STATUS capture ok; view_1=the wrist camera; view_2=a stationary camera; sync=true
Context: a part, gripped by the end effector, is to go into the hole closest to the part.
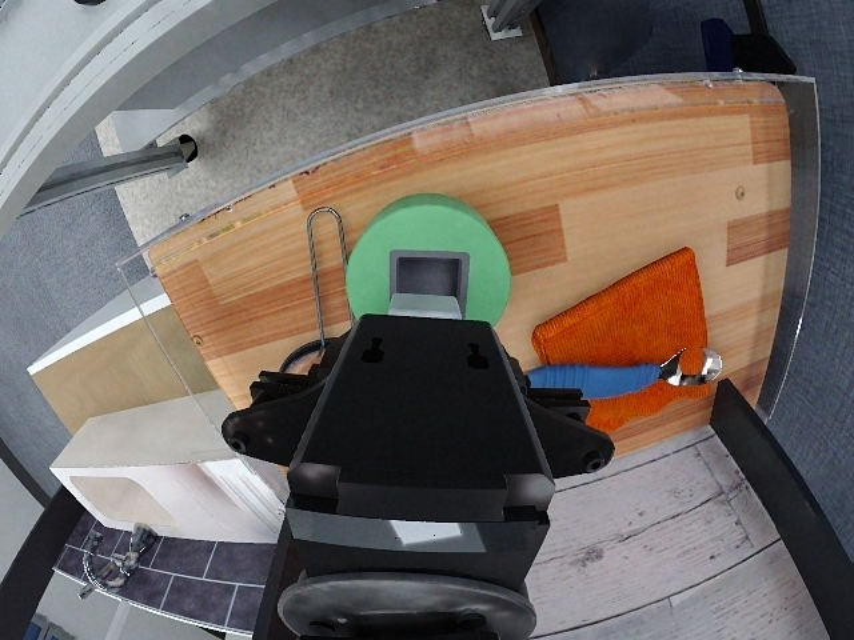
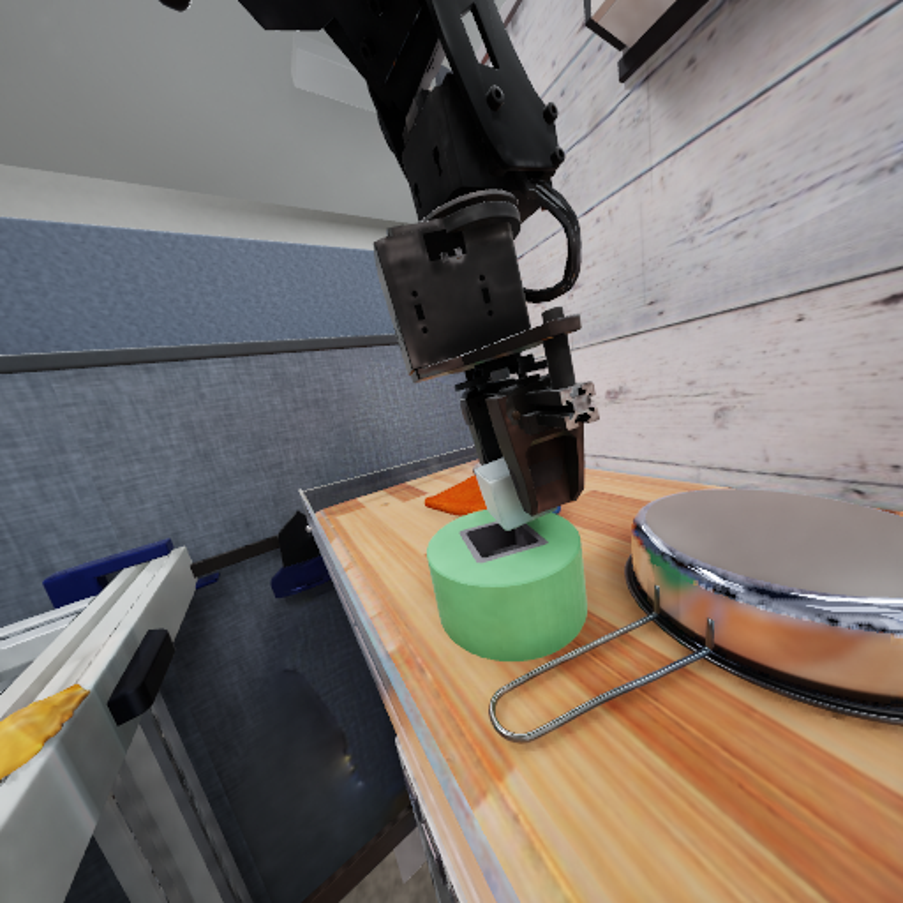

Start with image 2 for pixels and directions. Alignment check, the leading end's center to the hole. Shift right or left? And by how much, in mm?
Left, 11.1 mm
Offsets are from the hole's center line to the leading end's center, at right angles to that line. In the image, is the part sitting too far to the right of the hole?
Yes
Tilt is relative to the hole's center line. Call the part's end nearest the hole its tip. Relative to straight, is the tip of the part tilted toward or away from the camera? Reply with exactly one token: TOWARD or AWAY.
AWAY
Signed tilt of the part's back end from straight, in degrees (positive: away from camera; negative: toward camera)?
-4°
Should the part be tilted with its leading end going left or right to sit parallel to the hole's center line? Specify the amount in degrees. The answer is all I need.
Left, 9°
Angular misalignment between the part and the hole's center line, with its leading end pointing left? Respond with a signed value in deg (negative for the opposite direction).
-9
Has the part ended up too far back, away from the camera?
Yes
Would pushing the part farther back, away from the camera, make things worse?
Yes
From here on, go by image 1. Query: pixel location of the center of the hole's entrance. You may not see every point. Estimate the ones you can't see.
(428, 288)
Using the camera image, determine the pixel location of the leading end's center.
(422, 324)
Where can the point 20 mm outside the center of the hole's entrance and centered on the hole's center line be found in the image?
(428, 309)
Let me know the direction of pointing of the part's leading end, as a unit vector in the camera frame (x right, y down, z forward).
[0.00, -0.31, 0.95]
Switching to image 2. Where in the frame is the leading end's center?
(520, 510)
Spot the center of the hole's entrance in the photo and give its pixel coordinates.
(499, 536)
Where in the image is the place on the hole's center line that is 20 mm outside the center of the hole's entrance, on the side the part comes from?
(493, 496)
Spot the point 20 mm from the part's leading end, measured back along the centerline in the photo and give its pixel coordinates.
(508, 471)
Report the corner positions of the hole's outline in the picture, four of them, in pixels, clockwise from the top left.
(465, 532), (513, 519), (540, 541), (482, 558)
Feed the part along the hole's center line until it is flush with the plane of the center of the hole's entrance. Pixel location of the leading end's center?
(523, 532)
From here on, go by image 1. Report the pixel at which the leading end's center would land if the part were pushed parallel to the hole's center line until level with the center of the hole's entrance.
(422, 312)
